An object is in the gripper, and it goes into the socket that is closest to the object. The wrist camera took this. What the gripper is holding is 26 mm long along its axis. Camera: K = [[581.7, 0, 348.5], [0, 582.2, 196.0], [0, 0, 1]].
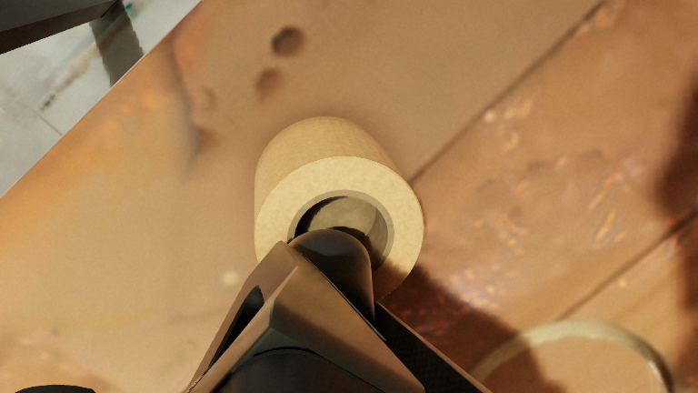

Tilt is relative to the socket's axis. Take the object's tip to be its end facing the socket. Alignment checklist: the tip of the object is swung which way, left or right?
right

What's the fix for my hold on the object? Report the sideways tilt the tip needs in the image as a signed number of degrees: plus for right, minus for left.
-7°

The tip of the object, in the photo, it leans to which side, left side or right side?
right

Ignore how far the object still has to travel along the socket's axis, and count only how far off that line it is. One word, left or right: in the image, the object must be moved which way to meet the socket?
right

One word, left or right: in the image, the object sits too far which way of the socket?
left

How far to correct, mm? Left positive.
-6 mm

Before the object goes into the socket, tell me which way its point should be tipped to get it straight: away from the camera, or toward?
Away

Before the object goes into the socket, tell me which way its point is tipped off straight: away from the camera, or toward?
Toward

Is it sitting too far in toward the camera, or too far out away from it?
Too far out away from it

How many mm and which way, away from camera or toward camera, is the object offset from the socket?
4 mm away from the camera.
